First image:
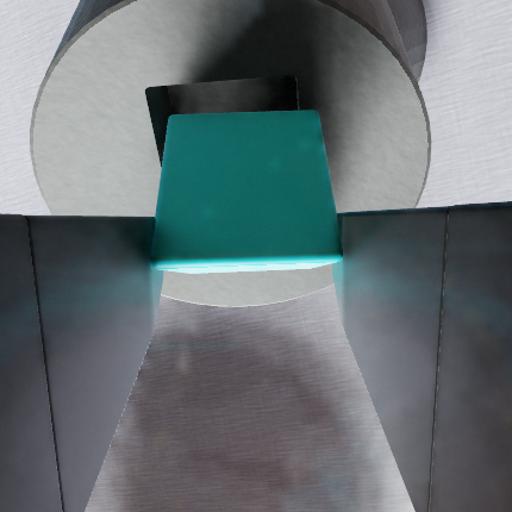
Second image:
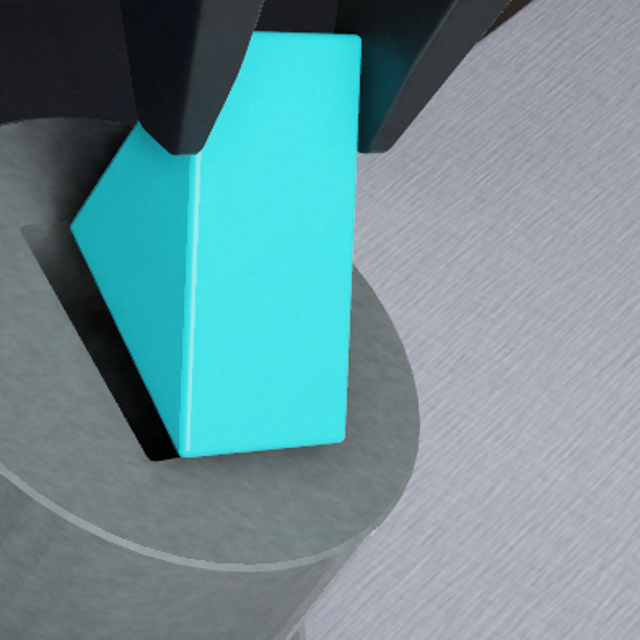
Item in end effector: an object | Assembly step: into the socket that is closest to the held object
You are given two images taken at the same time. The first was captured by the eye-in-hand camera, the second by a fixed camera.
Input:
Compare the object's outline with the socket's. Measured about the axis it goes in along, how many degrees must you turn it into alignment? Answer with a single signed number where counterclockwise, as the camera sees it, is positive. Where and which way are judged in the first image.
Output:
+4 degrees

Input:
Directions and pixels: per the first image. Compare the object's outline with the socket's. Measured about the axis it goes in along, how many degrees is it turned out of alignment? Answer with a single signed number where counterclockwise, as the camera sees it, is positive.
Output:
-4 degrees

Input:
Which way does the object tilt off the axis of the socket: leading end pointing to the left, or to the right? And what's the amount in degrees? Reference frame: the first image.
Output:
1 degree left

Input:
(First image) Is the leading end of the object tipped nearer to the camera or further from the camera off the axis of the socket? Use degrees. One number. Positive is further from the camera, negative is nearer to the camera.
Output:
-1

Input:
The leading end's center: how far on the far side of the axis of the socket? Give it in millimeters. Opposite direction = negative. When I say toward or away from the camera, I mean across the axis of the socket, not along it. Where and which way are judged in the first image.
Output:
+4

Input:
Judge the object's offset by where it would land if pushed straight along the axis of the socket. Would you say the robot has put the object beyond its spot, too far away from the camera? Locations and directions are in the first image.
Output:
Yes

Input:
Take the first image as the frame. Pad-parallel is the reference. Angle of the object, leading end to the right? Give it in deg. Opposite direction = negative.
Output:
-1

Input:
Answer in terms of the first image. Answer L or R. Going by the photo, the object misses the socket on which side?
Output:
R

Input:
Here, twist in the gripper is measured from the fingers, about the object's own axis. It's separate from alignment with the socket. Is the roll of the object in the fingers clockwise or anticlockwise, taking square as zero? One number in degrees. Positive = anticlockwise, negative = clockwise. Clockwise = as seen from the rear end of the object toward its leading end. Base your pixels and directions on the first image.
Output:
+1

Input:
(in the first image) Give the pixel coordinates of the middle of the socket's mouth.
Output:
(233, 170)

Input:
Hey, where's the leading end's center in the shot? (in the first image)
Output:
(247, 194)

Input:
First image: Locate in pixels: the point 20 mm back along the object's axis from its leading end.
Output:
(249, 262)

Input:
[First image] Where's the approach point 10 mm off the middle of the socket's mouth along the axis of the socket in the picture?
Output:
(232, 200)

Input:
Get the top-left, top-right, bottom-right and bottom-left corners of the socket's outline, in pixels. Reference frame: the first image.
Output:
(143, 87), (297, 74), (308, 241), (179, 251)

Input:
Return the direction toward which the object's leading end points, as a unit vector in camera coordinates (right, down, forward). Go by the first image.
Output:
[-0.05, -0.62, 0.79]

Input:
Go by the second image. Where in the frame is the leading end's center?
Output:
(204, 335)

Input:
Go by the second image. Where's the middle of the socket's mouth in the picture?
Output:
(166, 329)

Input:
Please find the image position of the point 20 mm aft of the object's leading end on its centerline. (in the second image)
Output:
(270, 246)

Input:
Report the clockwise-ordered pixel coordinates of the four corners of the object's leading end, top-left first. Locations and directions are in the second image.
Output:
(64, 226), (227, 221), (342, 445), (177, 461)

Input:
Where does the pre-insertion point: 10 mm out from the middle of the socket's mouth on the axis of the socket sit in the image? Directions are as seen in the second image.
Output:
(197, 285)

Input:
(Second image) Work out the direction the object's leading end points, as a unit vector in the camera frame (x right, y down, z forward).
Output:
[-0.53, 0.65, 0.54]

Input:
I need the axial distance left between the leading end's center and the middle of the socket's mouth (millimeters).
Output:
3

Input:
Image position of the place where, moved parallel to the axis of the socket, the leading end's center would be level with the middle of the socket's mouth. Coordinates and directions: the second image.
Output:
(194, 350)

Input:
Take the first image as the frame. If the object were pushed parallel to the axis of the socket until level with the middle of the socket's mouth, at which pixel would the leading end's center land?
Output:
(247, 185)
